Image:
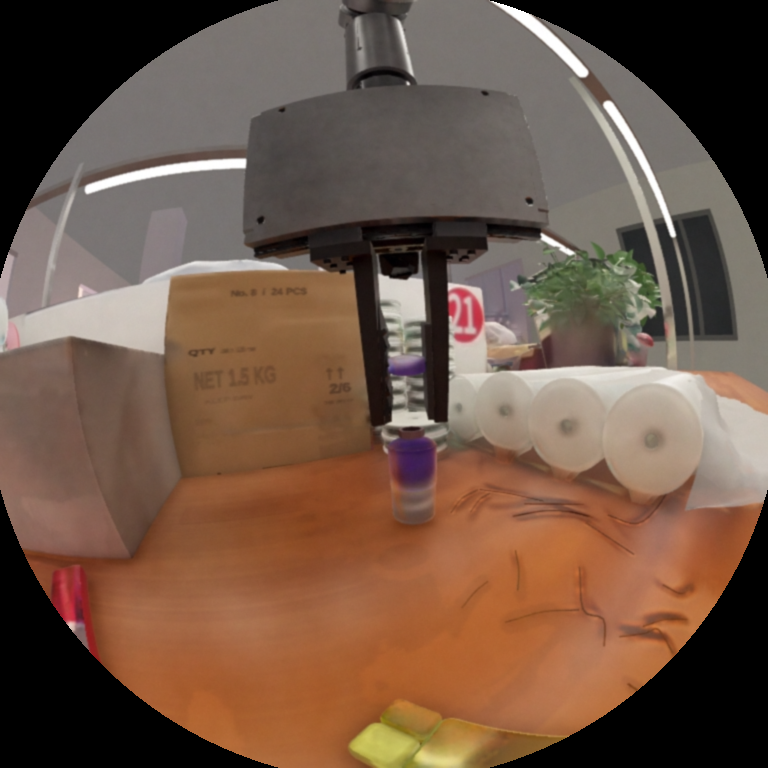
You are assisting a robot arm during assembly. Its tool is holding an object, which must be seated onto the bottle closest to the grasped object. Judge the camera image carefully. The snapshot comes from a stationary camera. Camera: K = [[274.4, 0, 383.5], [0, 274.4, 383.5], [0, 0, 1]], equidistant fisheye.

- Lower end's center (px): (406, 372)
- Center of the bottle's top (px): (411, 428)
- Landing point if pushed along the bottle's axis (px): (410, 432)
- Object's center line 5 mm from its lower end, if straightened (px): (406, 361)
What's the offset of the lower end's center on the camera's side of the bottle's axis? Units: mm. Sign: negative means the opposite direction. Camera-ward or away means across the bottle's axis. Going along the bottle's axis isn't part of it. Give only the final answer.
6.5
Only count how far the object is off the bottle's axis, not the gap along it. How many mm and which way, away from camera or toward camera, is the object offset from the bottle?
6.5 mm toward the camera.
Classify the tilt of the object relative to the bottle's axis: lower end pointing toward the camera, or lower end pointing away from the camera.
Away
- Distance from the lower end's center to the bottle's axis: 6.5 mm
